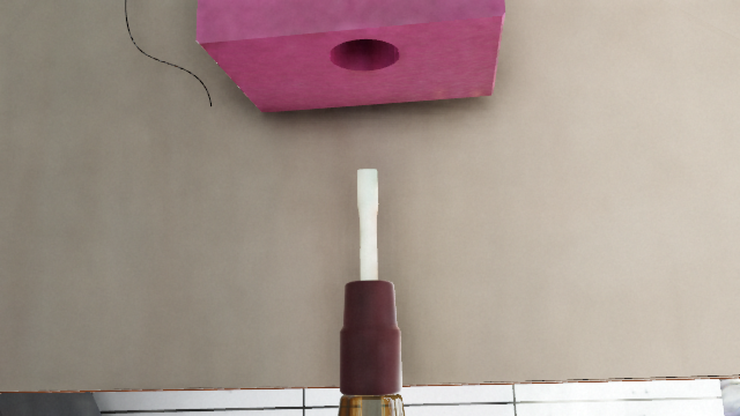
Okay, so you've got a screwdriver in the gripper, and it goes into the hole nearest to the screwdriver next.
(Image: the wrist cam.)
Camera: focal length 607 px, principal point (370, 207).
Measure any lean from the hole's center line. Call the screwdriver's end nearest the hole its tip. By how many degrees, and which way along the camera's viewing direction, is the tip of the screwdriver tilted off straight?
2.1° away from the camera
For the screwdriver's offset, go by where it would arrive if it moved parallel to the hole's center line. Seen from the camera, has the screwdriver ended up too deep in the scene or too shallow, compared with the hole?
Too shallow
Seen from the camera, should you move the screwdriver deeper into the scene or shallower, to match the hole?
Deeper
